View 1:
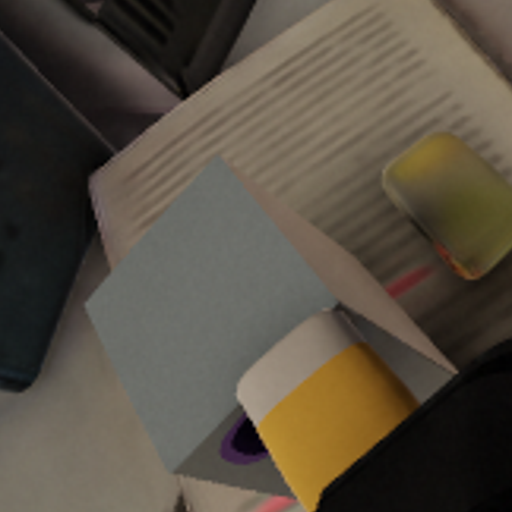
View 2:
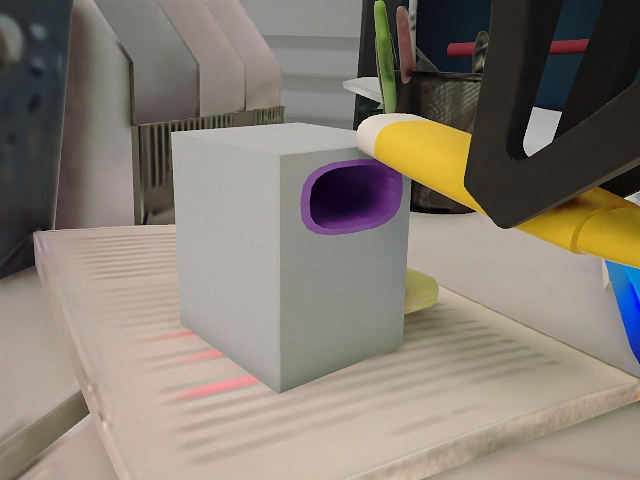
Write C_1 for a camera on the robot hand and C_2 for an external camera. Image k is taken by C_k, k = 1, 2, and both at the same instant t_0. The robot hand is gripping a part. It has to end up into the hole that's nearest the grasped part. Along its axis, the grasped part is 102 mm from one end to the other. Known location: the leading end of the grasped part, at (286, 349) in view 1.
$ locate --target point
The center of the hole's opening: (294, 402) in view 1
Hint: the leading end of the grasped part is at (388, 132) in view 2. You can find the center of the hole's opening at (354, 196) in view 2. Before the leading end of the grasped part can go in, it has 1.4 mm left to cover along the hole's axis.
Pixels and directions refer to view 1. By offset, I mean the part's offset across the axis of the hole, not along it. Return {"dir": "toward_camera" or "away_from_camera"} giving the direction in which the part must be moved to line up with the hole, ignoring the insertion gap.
{"dir": "away_from_camera"}
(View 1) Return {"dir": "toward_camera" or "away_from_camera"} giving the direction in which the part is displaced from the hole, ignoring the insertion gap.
{"dir": "toward_camera"}
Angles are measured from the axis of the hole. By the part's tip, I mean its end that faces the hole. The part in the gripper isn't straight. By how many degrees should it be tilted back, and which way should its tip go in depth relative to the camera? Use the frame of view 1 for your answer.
11°, tip away from the camera
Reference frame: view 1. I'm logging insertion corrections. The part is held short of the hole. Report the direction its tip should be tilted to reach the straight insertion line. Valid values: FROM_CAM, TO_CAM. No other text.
FROM_CAM
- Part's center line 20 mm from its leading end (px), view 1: (346, 433)
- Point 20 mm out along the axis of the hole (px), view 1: (345, 473)
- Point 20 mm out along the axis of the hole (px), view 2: (408, 210)
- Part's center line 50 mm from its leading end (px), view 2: (533, 196)
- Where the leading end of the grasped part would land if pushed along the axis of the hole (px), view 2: (384, 131)
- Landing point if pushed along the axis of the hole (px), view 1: (282, 344)
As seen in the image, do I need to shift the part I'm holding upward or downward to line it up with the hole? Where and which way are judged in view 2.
downward
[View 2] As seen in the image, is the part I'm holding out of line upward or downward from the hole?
upward
